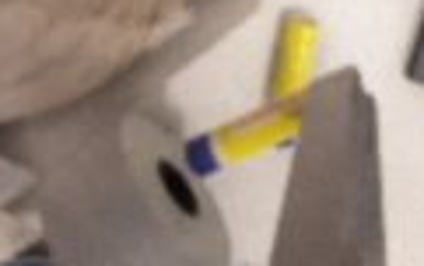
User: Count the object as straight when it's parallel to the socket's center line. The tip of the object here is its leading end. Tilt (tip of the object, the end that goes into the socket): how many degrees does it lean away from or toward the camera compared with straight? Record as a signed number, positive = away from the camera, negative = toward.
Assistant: 10°

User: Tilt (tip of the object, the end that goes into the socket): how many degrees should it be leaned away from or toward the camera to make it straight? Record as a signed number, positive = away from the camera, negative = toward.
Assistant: -10°

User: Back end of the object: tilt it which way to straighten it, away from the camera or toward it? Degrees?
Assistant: Away from the camera, 10°

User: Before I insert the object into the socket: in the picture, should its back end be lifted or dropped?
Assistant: Lifted

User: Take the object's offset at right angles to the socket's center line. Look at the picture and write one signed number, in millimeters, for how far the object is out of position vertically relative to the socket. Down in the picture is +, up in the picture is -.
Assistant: -3.6 mm
